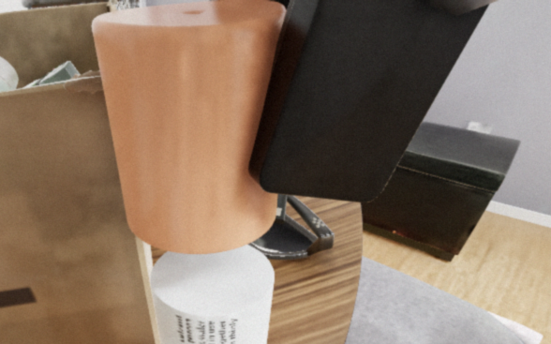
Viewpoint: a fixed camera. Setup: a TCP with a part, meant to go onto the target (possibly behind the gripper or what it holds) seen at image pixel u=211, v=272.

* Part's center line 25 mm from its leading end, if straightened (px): (193, 53)
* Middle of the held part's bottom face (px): (200, 211)
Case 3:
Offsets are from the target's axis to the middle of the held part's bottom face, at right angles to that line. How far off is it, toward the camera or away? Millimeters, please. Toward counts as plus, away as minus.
+0.9 mm
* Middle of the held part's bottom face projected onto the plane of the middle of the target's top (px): (203, 274)
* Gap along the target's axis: 15.3 mm
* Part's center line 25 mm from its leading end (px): (195, 53)
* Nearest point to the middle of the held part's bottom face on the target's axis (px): (209, 208)
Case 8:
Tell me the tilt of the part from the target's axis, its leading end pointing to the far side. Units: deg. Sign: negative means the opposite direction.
1
